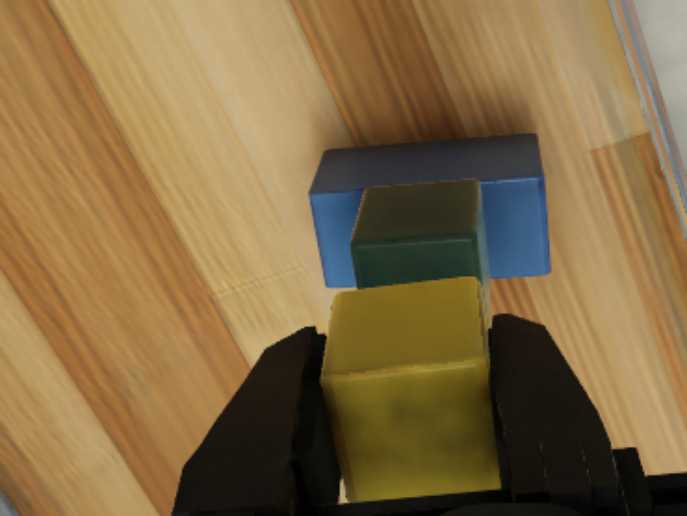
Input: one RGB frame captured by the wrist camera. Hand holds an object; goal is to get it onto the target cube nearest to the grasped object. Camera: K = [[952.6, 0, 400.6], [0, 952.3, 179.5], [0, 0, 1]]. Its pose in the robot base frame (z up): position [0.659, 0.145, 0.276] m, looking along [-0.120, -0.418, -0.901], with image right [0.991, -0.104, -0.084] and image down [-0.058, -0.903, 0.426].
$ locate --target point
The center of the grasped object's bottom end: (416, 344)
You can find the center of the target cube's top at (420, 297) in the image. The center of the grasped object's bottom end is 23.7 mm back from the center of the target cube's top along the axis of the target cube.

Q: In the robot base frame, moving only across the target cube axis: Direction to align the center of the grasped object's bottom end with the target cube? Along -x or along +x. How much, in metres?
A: -x, 0.0011 m
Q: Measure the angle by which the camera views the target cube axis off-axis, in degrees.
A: 33°
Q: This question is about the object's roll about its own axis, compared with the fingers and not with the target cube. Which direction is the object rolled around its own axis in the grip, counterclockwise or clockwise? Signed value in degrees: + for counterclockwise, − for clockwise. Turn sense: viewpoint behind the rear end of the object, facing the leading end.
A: 1
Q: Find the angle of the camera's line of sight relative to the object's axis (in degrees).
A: 34°
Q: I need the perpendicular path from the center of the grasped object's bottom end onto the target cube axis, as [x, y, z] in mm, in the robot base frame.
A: [-1.1, -3.4, 0.0]
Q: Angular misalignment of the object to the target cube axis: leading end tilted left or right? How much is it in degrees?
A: left, 4°
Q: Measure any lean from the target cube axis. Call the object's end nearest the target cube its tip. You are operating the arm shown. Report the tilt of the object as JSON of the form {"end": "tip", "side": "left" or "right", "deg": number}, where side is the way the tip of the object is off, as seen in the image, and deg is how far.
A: {"end": "tip", "side": "left", "deg": 4}
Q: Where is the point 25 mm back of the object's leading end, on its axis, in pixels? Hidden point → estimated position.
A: (415, 423)
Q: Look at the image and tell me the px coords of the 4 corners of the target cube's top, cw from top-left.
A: (347, 243), (476, 233), (489, 348), (367, 355)
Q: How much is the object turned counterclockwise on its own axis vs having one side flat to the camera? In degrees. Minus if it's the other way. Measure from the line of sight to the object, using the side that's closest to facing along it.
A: 9
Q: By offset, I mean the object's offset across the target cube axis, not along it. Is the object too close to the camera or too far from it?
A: Too close
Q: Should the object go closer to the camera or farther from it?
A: Farther
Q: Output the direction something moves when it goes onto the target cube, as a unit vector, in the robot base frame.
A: [0.00, 0.00, -1.00]
